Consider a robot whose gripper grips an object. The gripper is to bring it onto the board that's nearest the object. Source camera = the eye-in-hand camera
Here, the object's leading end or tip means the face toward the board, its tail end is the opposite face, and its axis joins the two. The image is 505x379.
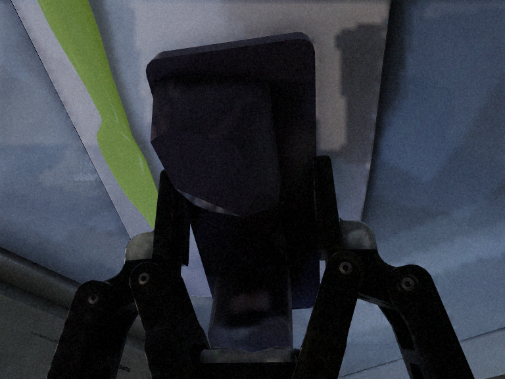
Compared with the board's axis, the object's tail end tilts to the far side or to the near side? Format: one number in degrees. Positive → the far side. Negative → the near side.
-5

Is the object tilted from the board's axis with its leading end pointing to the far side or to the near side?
Far side

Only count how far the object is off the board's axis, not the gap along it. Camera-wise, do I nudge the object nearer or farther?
farther

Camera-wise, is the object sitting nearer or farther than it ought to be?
nearer

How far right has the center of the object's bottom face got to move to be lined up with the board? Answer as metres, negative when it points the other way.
-0.019

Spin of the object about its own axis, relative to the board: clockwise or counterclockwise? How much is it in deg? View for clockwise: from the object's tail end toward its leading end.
2° counterclockwise

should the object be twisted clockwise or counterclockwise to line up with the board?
clockwise

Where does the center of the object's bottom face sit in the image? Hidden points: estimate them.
[252, 202]

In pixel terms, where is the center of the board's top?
[223, 161]

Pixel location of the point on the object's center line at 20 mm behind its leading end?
[250, 232]

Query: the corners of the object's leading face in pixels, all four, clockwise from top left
[144, 52], [312, 30], [318, 292], [219, 297]

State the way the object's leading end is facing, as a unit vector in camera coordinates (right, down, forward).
[0.04, -0.60, 0.80]

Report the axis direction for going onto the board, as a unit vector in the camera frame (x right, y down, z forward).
[0.10, -0.65, 0.75]

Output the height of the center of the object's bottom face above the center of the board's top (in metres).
0.033

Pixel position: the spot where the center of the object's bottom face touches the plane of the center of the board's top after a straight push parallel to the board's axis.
[258, 161]
